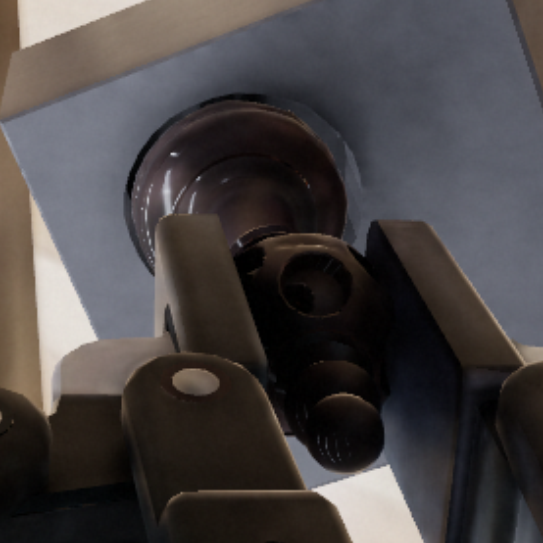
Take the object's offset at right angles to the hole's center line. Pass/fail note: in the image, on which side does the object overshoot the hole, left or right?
Left
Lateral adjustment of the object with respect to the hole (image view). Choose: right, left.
Right
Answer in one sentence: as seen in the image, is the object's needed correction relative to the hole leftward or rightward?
Its needed correction is rightward.
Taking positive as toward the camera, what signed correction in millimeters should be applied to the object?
-3.3 mm
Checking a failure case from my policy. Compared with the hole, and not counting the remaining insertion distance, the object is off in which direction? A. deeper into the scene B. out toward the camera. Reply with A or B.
B
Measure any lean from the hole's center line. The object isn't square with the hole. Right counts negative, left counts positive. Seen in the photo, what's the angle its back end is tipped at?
-6°
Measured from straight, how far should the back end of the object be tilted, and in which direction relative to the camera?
2°, away from the camera
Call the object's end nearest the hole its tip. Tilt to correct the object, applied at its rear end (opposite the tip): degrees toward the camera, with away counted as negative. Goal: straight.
-2°
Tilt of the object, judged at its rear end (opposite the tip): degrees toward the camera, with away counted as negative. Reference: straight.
2°
